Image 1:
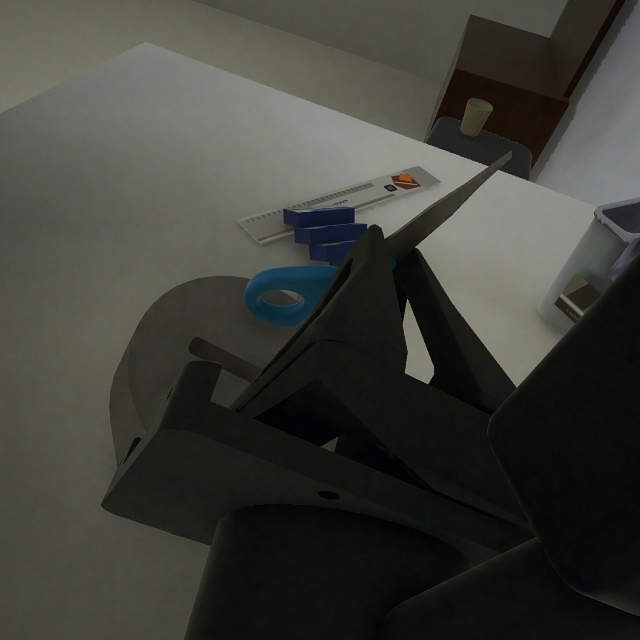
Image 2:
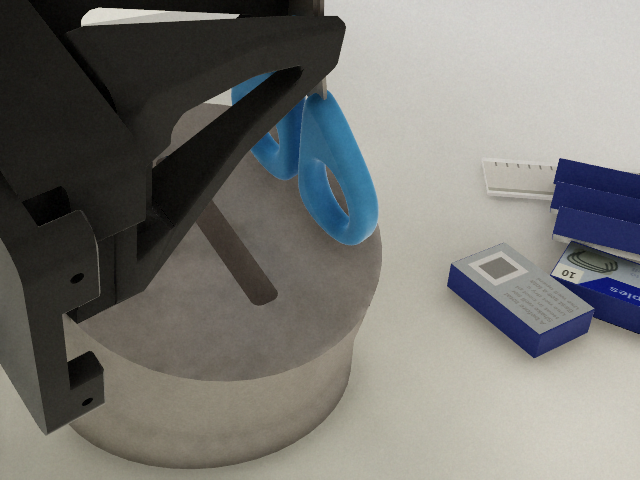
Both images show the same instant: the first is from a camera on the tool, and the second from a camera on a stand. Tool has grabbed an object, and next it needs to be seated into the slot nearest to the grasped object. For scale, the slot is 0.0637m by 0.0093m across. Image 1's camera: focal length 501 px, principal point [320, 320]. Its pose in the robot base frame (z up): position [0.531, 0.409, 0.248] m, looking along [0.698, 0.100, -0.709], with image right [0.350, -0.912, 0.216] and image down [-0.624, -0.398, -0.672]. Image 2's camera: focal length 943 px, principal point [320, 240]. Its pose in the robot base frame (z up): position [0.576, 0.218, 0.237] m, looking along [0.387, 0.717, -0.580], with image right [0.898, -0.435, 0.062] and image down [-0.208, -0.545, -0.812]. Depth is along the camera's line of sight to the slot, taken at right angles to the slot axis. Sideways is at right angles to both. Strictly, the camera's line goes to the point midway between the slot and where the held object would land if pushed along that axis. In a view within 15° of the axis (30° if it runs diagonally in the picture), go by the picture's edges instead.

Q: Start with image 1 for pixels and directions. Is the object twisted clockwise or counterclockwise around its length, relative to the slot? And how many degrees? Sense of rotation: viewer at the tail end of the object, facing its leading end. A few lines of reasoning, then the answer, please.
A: Across its leading end, its midline runs from [254, 310] to [334, 344]
Matched to the slot, that would run from [255, 306] to [333, 348]
So it's rolled about 6° counterclockwise
=> Counterclockwise, 6 degrees
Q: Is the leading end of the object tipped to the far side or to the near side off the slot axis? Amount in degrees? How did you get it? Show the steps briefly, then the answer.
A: Leading end at [295, 328]
50 mm back along its center line: [348, 285]
If it were straight, that would be at [353, 266]
The difference has a component of 15.3 px to the near side
At about 1.6 px/mm, that's 15.3 / 1.6 = 9.6 mm
Its tail end leans asin(9.6 / 50) = 11° that way, so its leading end points to the far side
=> Far side, 11 degrees
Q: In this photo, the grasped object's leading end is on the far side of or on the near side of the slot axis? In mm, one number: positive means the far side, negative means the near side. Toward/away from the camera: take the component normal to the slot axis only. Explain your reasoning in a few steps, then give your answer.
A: Image 1: leading end at [295, 328], slot at [255, 375]
Image 2: leading end at [301, 193], slot at [214, 226]
Let g be the gap along the axis, d the offset away from image 1's camera, and s the offset to the right in image 1
s ≈ -1.4 mm
In image 1 it looks 28.5 mm out along the axis: 0.58 g + 0.81 d = 28.5
In image 2 it looks 24.7 mm across the axis (right is positive): 0.95 d + 0.32 s = 24.7
Solving: g = 12.2 mm, d = 26.5 mm
=> 26.5
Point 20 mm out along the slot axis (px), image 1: [274, 354]
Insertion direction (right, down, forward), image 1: [-0.50, 0.51, 0.70]
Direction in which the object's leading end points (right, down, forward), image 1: [-0.45, 0.35, 0.82]
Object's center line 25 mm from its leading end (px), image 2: [302, 146]
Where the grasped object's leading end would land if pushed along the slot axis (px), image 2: [294, 216]
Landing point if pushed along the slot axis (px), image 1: [284, 340]
